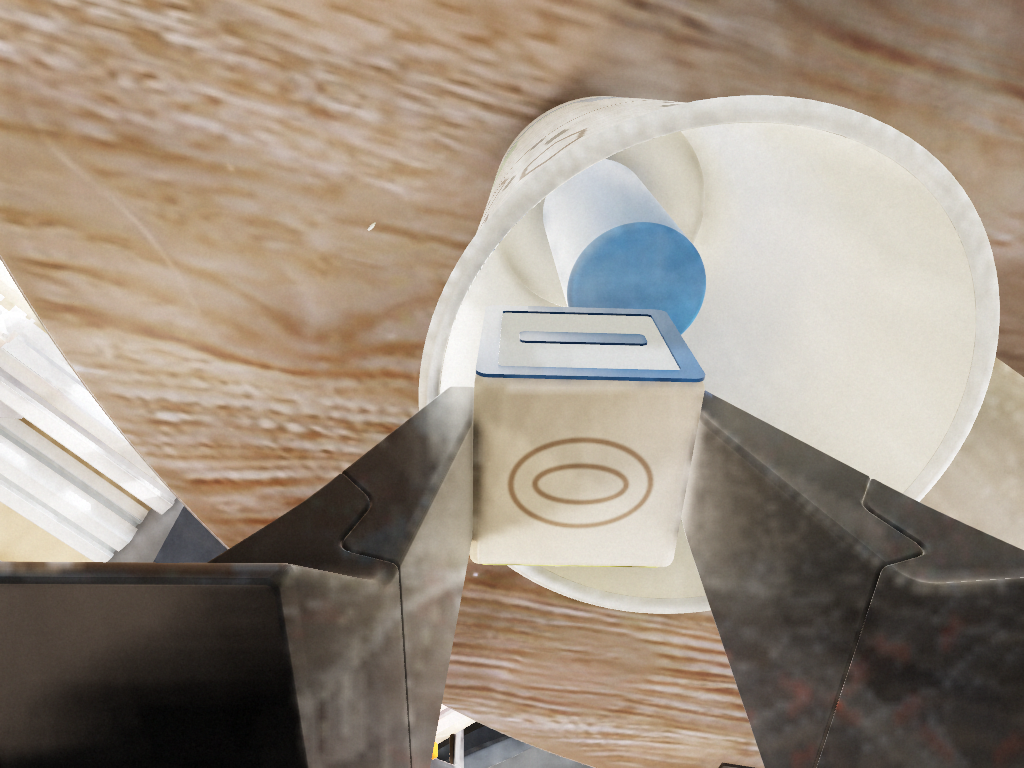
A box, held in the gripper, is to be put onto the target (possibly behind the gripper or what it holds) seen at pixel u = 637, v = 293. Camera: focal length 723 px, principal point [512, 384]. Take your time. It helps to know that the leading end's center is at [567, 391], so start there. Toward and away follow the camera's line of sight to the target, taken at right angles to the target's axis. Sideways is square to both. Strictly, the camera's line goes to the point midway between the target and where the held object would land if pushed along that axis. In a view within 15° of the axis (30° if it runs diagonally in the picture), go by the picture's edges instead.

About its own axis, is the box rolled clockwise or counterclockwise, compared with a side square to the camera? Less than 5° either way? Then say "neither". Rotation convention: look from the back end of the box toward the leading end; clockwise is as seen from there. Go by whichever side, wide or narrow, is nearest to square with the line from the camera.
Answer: Clockwise

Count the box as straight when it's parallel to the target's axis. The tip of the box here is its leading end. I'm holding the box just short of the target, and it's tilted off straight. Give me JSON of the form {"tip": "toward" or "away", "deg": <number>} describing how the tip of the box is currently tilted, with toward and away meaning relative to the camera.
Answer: {"tip": "away", "deg": 3}

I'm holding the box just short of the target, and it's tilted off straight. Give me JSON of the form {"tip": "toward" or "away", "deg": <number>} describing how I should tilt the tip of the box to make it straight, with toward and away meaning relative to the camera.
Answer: {"tip": "toward", "deg": 3}

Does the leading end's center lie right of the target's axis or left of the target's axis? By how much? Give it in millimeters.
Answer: 18.6 mm left

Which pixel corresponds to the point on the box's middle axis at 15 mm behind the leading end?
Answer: [576, 436]

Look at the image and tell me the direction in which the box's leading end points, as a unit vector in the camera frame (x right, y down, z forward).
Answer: [-0.02, -0.44, 0.90]

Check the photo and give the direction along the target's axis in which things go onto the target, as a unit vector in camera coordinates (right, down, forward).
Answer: [-0.05, -0.48, 0.87]

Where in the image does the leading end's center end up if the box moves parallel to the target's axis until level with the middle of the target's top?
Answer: [549, 313]

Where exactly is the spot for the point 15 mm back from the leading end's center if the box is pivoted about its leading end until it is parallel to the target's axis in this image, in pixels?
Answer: [579, 440]
